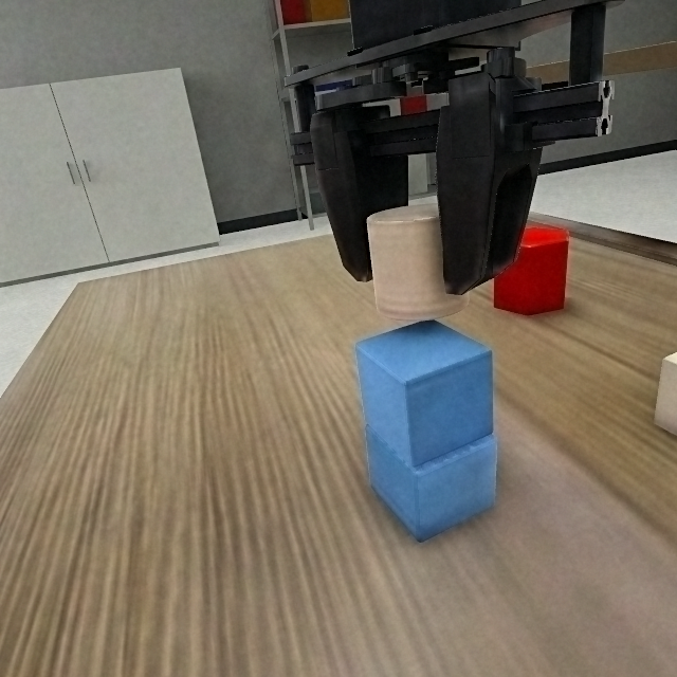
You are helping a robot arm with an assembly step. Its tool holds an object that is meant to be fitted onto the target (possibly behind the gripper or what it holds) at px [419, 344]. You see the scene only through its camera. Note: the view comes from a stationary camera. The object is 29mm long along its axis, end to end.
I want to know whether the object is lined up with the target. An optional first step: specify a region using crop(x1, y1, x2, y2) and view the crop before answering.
crop(290, 200, 520, 430)
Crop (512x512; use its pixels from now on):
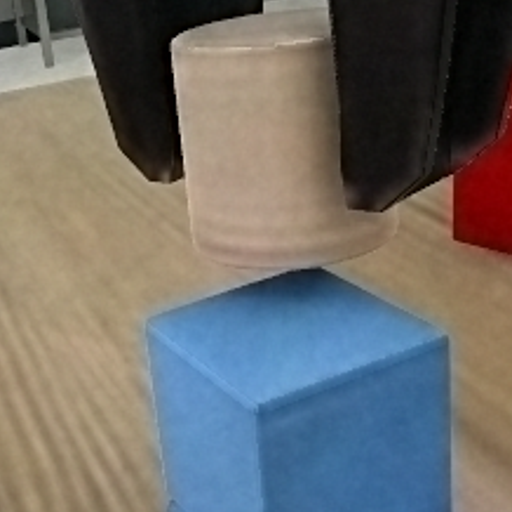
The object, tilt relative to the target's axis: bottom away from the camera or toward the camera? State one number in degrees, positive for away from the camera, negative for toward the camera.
-3
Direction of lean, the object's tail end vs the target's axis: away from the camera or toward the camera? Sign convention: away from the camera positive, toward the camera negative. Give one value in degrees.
3
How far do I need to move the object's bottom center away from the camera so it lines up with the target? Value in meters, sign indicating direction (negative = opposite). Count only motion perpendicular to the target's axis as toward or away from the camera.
-0.0196
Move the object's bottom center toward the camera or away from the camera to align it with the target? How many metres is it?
toward, 0.0196 m
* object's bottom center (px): [294, 236]
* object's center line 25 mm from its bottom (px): [280, 59]
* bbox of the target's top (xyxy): [137, 258, 455, 404]
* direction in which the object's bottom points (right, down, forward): [0.14, 0.92, 0.37]
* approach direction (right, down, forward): [0.13, 0.90, 0.42]
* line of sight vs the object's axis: 71°
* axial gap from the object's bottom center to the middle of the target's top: 0.0039 m
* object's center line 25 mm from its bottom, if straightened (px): [283, 60]
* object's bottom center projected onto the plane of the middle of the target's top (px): [295, 261]
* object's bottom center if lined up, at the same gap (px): [286, 295]
